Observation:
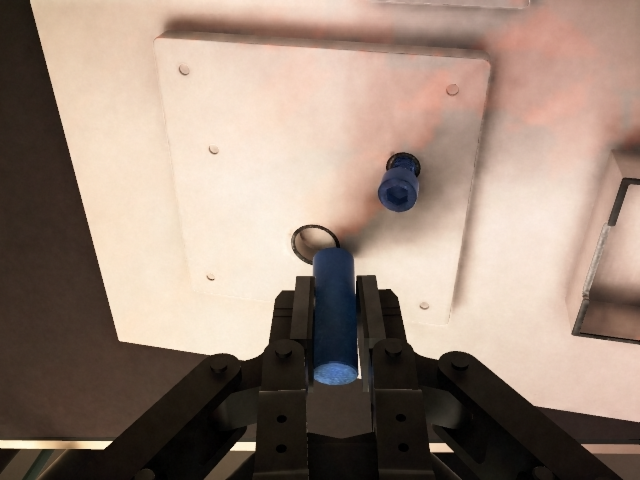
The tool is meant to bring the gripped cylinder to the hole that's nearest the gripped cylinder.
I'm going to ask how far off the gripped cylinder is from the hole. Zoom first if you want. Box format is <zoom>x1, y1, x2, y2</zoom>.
<zoom>250, 190, 450, 390</zoom>
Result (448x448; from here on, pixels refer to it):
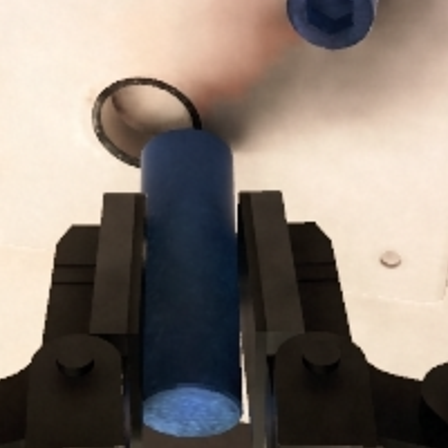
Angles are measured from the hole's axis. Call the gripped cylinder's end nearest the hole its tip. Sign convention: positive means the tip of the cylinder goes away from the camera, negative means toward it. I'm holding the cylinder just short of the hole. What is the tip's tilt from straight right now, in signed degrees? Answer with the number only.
-10
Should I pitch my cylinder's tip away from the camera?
Yes.
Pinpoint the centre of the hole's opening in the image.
(146, 124)
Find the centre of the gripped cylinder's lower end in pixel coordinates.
(187, 156)
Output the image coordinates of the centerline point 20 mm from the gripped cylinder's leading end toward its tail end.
(187, 251)
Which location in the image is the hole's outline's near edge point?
(158, 87)
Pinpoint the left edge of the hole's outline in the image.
(100, 109)
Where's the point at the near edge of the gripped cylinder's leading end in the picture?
(200, 127)
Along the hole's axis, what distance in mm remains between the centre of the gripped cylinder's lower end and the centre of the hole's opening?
6 mm
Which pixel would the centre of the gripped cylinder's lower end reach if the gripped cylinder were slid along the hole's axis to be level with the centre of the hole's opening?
(193, 137)
